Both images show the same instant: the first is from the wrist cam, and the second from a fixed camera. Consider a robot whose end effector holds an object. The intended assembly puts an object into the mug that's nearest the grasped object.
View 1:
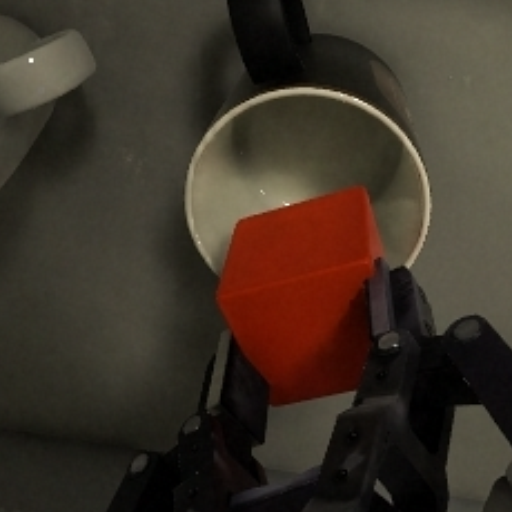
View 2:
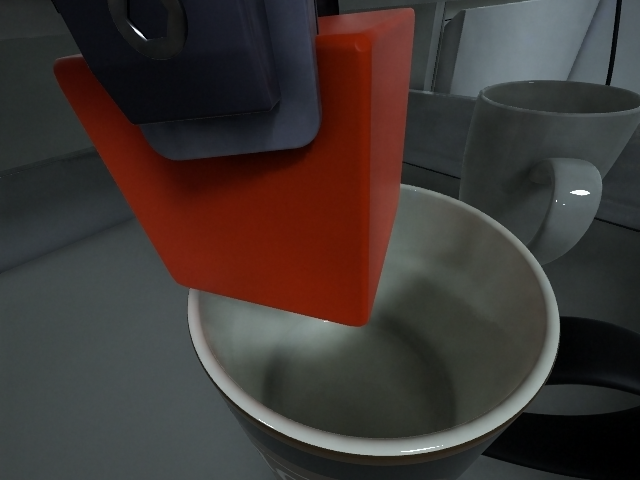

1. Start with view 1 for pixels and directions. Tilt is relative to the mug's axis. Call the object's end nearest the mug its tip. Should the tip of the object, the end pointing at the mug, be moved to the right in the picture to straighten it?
Yes
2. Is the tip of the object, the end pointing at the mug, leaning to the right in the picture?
No
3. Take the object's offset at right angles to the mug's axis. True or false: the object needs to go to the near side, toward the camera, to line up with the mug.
True
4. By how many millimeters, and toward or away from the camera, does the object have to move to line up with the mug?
16.3 mm toward the camera.
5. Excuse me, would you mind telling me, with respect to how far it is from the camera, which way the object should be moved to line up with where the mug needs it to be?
Nearer the camera
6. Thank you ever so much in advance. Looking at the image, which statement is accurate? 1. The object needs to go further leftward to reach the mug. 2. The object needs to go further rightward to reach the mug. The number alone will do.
1
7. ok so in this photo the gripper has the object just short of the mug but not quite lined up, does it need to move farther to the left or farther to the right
farther to the left
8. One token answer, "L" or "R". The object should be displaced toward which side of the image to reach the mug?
L
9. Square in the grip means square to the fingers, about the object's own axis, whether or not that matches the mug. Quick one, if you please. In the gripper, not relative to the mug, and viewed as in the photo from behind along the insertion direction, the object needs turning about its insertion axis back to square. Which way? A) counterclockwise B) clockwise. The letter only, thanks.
A
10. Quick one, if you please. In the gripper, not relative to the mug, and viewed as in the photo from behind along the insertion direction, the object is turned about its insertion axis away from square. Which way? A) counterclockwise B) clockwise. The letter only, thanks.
B
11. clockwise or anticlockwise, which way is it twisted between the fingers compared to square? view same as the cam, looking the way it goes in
clockwise
